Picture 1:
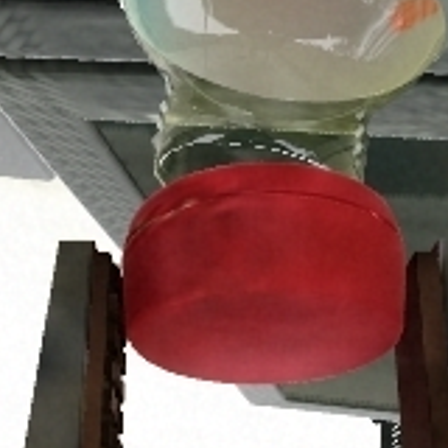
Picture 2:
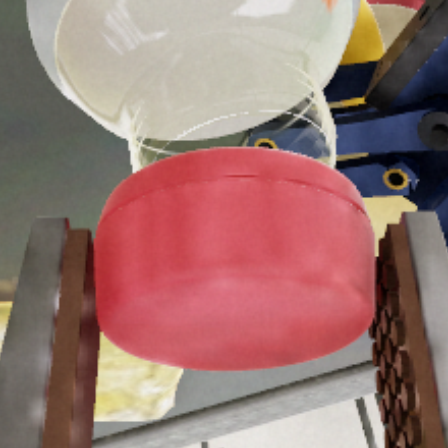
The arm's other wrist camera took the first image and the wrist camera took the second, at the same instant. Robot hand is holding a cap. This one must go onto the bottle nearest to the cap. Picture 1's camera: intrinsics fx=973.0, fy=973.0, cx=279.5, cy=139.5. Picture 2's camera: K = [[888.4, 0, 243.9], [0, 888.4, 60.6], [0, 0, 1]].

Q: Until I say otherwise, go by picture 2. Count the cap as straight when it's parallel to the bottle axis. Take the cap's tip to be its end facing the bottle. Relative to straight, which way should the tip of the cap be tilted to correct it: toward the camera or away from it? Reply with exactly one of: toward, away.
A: away
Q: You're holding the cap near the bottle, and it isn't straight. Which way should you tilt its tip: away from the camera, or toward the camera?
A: away
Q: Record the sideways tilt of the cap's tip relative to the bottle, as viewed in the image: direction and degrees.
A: Right, 10°
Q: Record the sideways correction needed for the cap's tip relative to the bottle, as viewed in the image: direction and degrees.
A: Left, 10°
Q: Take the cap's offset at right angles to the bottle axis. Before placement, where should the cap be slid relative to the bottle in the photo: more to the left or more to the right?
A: It should be slid more to the right.
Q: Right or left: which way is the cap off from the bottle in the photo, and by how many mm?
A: Left, 2 mm
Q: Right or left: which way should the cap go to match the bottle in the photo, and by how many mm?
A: Right, 2 mm
